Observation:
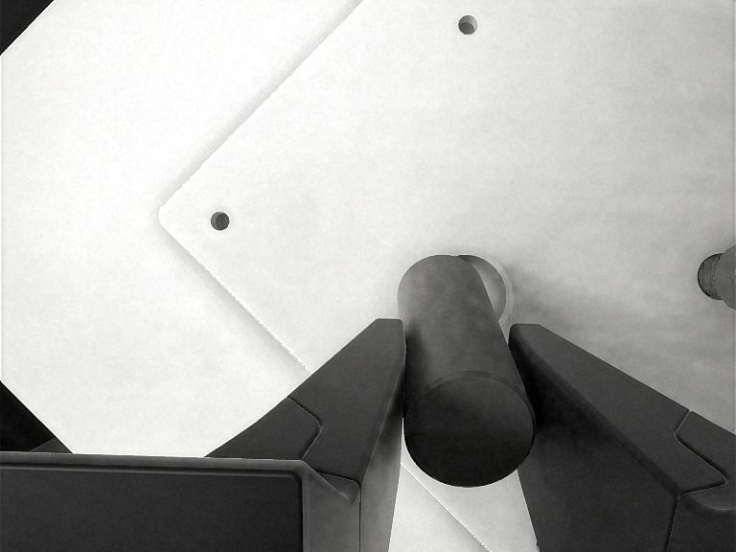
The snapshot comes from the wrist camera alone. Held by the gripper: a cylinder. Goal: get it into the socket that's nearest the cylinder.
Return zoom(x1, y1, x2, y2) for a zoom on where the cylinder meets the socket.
zoom(280, 120, 650, 490)
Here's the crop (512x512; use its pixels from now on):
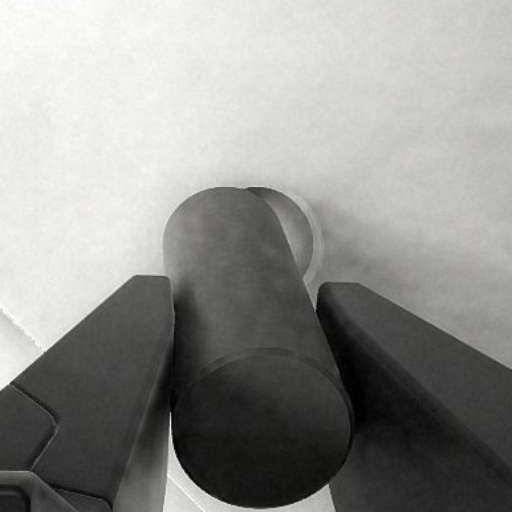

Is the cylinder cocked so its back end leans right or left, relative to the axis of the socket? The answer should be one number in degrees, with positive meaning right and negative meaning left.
0

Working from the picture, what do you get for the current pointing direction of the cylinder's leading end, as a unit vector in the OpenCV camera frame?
[0.02, -0.31, 0.95]

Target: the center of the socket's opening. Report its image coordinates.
[260, 246]

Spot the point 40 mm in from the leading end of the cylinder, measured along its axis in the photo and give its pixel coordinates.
[252, 384]

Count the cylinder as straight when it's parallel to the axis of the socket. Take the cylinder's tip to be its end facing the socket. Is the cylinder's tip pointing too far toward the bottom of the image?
No

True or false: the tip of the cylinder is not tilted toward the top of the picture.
False

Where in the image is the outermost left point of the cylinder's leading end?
[162, 243]

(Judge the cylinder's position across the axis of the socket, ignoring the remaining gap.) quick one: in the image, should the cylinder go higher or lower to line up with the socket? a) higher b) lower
b

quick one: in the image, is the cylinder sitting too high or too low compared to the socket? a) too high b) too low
a

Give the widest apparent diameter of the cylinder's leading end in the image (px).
122 px

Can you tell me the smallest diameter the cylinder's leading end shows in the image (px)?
113 px

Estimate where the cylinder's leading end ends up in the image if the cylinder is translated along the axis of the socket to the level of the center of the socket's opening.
[218, 240]

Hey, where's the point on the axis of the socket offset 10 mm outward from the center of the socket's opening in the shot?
[269, 250]

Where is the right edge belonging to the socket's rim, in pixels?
[322, 246]

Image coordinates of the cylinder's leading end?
[222, 243]

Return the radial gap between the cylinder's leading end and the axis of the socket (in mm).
6.1 mm
